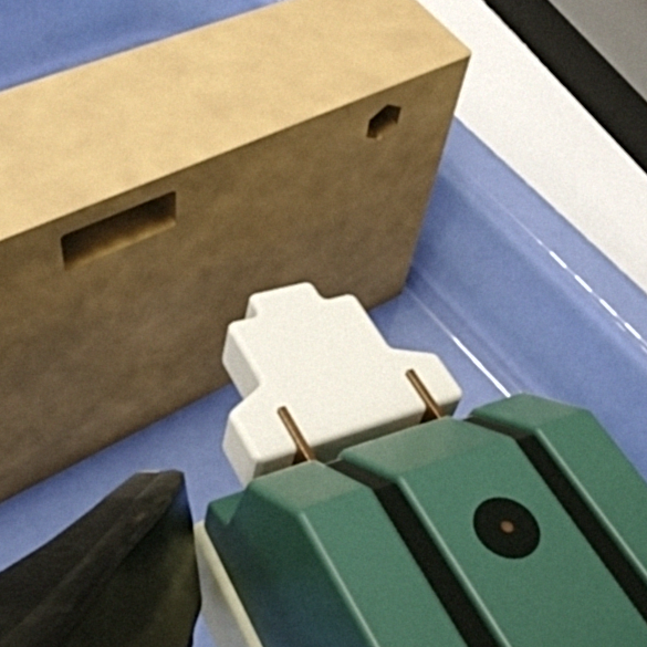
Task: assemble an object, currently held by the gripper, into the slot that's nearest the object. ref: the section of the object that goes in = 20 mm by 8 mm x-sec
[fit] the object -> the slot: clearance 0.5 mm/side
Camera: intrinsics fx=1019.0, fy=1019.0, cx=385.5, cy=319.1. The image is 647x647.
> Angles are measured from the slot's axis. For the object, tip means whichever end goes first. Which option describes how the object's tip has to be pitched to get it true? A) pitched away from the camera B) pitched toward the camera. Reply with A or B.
B
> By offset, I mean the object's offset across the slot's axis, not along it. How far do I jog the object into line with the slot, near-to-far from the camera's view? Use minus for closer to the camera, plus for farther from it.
+12 mm
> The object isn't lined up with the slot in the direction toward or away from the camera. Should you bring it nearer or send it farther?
Farther
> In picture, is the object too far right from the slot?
Yes
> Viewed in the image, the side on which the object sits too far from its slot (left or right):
Right
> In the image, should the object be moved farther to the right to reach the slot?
No
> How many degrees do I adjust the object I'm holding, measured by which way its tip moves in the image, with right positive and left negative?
-6°
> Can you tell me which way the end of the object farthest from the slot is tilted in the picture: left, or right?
Left
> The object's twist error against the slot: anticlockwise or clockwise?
The twist error is clockwise.
